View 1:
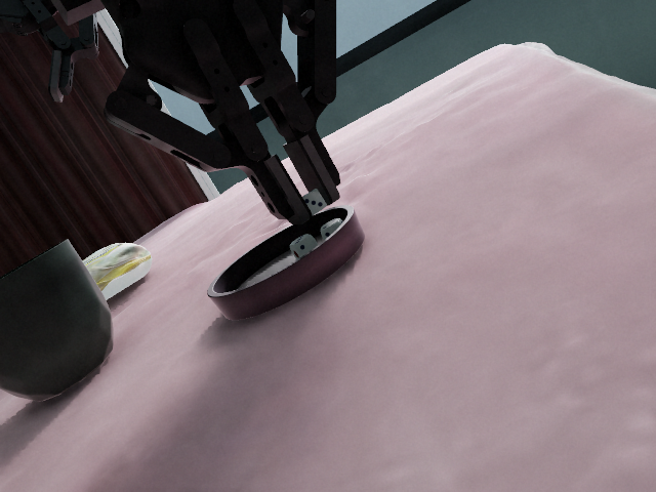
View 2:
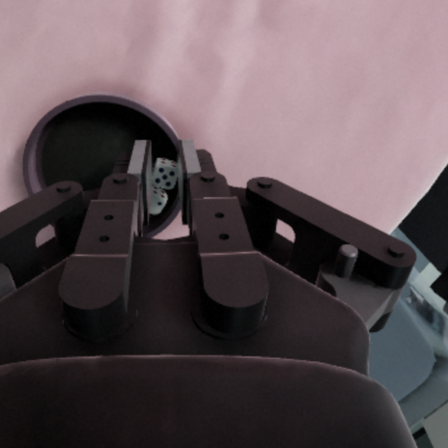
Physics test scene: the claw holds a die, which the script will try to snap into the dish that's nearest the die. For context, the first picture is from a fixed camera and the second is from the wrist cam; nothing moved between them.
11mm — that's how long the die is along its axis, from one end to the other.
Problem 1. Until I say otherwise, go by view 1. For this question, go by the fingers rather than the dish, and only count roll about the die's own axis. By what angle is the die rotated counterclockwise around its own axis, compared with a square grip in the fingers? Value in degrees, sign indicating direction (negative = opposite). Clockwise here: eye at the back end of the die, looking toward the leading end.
-20
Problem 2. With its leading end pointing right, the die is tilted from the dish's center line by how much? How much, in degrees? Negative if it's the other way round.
3
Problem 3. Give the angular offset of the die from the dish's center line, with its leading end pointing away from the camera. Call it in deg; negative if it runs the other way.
-7
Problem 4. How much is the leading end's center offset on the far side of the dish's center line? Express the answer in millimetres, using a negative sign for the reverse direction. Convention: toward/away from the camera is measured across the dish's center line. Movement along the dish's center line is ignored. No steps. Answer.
15
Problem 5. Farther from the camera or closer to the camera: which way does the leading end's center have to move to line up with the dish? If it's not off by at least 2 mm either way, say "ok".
closer
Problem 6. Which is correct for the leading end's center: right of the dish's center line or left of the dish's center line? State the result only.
right
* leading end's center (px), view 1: (318, 210)
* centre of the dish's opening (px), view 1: (279, 248)
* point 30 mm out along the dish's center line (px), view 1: (248, 196)
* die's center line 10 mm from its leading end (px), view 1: (308, 194)
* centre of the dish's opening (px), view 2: (103, 179)
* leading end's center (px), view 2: (164, 169)
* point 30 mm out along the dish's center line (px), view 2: (92, 211)
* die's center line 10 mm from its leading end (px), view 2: (164, 176)
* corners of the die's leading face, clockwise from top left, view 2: (157, 155), (179, 162), (172, 183), (150, 176)
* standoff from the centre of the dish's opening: 4 mm
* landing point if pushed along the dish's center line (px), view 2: (164, 166)
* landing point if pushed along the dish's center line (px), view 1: (322, 216)
